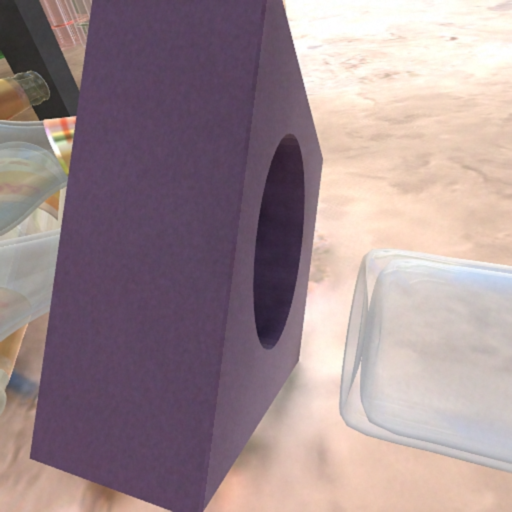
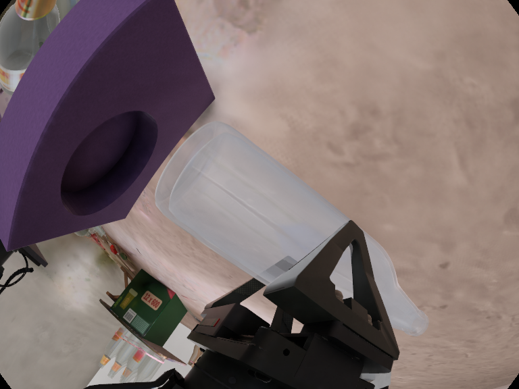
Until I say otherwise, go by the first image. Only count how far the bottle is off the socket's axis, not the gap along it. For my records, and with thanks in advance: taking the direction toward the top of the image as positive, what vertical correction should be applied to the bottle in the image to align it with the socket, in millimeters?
+29 mm
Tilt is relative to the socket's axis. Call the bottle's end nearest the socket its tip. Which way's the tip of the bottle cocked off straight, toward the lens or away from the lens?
Toward
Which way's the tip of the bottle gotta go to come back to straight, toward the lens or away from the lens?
Away
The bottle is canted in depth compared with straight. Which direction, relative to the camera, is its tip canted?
Toward the camera
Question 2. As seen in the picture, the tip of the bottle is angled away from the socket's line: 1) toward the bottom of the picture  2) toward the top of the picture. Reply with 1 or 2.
2
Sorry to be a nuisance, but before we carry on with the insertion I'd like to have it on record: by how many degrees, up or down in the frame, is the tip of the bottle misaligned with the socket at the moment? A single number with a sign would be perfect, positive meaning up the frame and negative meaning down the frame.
+2°
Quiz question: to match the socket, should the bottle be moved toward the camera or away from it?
Toward it
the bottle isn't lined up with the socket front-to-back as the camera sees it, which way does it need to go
forward, toward the camera
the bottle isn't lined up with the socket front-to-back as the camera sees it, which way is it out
back, away from the camera
